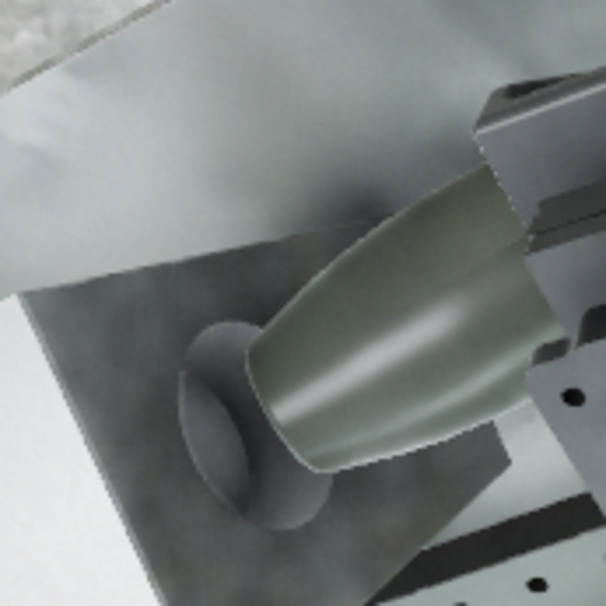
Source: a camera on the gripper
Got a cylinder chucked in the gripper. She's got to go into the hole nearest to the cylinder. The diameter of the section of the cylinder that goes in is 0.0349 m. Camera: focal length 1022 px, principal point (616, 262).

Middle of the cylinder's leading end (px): (283, 411)
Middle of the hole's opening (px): (262, 422)
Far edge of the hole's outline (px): (322, 397)
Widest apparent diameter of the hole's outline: 218 px
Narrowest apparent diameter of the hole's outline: 143 px
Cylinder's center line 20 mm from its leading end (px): (389, 349)
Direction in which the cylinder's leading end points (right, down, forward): [-0.86, 0.50, -0.10]
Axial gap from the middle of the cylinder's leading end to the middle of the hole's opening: 5 mm
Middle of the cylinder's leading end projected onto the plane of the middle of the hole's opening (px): (260, 421)
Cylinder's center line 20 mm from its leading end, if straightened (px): (381, 369)
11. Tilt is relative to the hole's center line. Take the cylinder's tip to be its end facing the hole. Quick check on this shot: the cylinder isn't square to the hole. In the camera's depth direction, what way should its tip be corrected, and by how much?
Away from the camera, 23°
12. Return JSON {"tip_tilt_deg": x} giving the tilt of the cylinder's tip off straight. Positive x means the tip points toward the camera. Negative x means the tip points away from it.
{"tip_tilt_deg": 23}
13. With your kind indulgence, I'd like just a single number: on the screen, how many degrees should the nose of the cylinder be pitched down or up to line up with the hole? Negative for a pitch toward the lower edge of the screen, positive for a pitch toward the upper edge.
+7°
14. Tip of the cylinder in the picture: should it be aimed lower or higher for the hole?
higher
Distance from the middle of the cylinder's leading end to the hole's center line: 0 mm
